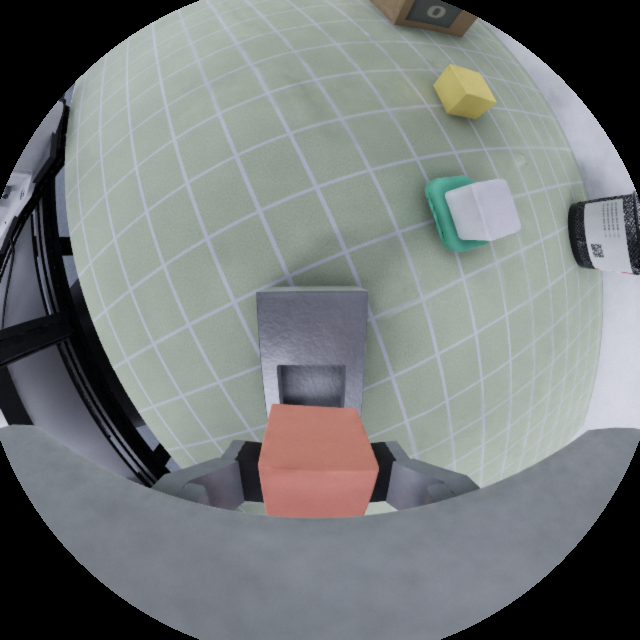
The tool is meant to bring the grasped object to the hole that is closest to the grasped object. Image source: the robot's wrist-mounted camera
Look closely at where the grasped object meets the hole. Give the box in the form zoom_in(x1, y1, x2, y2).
zoom_in(220, 300, 470, 550)
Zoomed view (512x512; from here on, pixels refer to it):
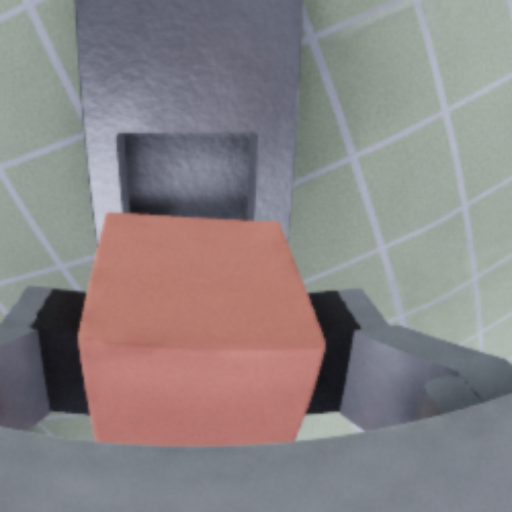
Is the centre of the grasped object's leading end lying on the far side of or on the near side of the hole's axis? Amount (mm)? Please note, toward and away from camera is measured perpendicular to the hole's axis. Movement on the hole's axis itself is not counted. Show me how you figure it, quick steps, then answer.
Leading end at [189, 285], hole at [188, 195]
Gap along the axis ≈ 35.2 mm
Pushed straight in, it lands at [187, 201]
Its miss has a component of 6.2 px to the far side
Scale that way ≈ 3.11 px/mm
Offset = 6.2 / 3.11 = 2.0 mm
So: 2.0 mm to the far side
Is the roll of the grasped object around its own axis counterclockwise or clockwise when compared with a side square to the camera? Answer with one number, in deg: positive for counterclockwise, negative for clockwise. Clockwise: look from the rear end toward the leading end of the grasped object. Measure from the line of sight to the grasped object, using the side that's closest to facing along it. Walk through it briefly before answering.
Across its leading end, its midline runs from [107, 280] to [270, 285]
Square to the camera, that would run from [108, 283] to [271, 282]
So it's rolled about 3° clockwise
So: -3
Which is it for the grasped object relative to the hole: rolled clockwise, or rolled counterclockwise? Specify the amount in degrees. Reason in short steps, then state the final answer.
Across its leading end, its midline runs from [107, 280] to [270, 285]
Matched to the hole, that would run from [108, 284] to [271, 281]
So it's rolled about 4° clockwise
So: 4° clockwise
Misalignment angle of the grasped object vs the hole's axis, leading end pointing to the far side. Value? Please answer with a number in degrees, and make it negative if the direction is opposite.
+1
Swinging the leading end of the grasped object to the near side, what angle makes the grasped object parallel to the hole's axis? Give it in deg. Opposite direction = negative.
+1
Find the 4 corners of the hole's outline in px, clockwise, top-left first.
[115, 133], [258, 130], [253, 247], [125, 250]
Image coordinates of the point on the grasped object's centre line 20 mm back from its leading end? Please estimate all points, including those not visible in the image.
[190, 353]
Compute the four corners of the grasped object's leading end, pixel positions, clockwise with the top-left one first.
[105, 211], [281, 217], [260, 340], [111, 336]
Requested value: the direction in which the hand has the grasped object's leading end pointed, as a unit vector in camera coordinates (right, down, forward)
[-0.03, -0.20, 0.98]
